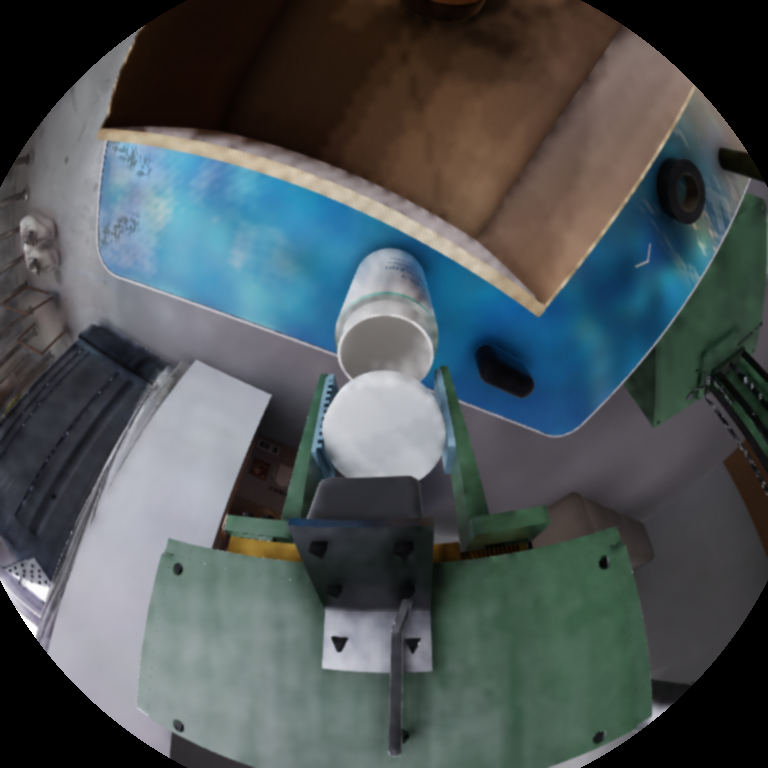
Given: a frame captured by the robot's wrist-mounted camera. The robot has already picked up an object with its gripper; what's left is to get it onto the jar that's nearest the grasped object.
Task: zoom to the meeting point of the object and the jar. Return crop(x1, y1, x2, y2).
crop(290, 260, 530, 500)
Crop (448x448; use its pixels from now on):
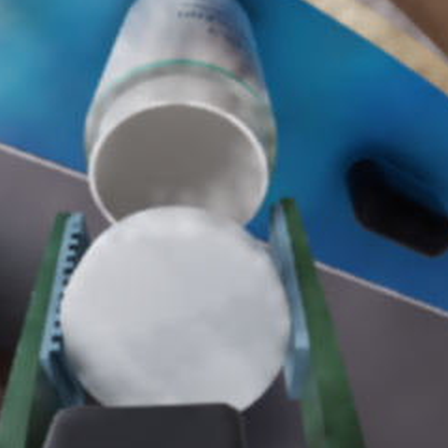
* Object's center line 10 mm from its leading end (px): (175, 325)
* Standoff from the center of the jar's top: 18.6 mm
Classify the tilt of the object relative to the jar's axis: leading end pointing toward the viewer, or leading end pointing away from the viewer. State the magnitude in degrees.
24° away
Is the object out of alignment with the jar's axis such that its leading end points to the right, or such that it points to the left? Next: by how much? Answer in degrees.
1° right
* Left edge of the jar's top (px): (87, 176)
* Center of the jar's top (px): (177, 180)
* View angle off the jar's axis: 34°
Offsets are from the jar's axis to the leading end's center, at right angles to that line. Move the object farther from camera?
No
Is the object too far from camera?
Yes
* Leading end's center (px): (177, 307)
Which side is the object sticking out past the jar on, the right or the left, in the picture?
right
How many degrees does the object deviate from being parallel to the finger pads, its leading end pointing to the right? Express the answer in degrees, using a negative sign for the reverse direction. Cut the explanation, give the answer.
0
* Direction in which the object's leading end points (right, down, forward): [0.04, -0.26, 0.96]
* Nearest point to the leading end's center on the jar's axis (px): (174, 230)
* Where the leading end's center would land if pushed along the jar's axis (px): (179, 255)
